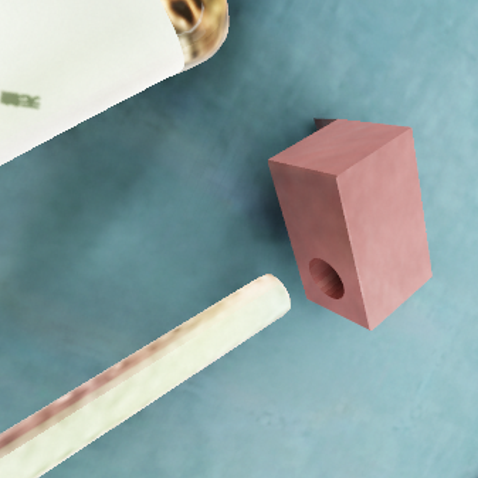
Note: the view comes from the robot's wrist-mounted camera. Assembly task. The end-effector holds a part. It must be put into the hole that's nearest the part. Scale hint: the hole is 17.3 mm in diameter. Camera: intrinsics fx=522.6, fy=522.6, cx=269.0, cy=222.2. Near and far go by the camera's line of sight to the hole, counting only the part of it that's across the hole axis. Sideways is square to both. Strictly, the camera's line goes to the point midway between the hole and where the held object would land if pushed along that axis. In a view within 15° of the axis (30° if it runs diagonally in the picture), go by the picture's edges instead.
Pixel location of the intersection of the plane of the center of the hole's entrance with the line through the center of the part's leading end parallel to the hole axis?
[315, 264]
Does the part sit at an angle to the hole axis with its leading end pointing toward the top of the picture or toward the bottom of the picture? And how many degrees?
4° down
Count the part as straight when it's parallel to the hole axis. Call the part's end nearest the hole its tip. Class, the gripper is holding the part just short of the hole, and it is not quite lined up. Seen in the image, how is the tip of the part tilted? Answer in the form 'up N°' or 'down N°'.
down 4°
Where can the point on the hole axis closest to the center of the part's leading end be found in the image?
[291, 305]
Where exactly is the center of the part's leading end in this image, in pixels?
[280, 290]
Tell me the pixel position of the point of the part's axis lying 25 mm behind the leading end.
[219, 328]
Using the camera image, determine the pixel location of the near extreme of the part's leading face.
[285, 285]
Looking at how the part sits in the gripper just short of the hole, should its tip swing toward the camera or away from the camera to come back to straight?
Its tip should swing 5° away from the camera.
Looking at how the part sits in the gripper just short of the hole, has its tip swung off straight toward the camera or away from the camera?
Its tip has swung 5° toward the camera.
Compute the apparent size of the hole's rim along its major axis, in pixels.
49
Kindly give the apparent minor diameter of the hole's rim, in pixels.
24
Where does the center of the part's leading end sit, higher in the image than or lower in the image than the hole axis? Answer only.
Higher
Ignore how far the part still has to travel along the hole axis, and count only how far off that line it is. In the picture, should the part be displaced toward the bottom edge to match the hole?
Yes
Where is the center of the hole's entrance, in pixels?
[326, 278]
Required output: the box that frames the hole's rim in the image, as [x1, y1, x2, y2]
[308, 258, 344, 299]
